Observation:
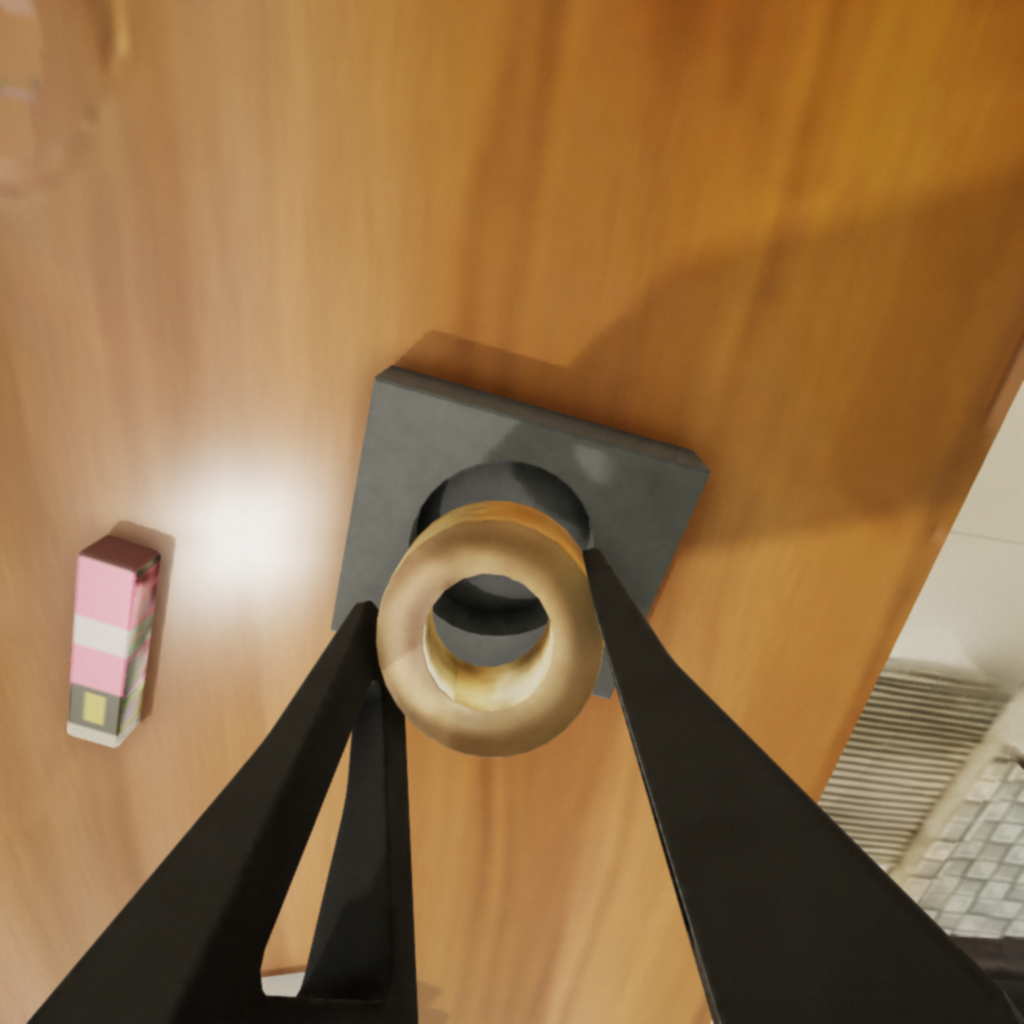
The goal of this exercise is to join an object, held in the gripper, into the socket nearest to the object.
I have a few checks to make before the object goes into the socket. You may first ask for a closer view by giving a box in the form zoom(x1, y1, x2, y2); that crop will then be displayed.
zoom(160, 300, 630, 770)
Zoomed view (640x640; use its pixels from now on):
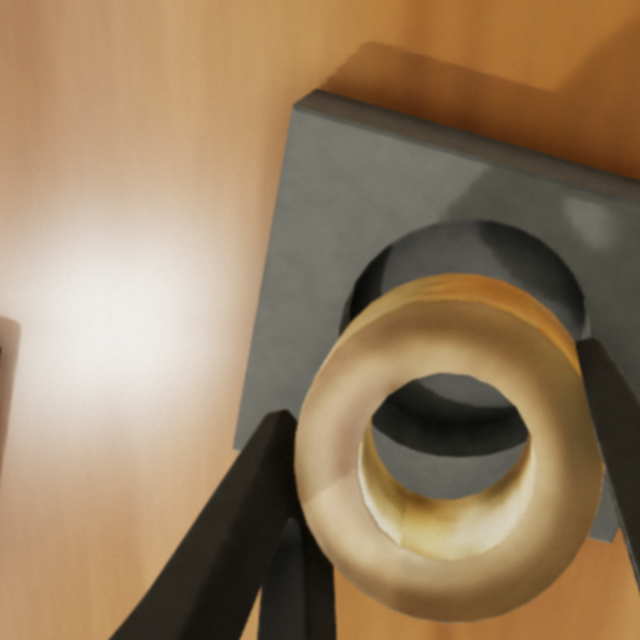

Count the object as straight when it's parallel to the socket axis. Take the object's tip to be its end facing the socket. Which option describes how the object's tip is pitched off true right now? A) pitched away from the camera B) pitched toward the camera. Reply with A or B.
A

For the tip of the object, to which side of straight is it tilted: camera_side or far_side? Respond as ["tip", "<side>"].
["tip", "far_side"]

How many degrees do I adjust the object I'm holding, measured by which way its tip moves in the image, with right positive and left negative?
-4°

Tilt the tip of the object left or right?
Left

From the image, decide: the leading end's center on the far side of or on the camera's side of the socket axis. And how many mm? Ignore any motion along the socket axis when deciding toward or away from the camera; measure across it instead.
2.7 mm to the camera's side

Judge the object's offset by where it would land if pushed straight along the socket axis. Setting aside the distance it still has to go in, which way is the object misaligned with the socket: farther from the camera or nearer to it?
Nearer
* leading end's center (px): (449, 420)
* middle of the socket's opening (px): (462, 346)
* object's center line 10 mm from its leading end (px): (440, 446)
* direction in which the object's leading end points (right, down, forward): [0.08, -0.20, 0.98]
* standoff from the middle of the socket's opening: 29.4 mm
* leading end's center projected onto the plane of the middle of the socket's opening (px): (460, 334)
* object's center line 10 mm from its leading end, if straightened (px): (444, 460)
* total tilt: 12°
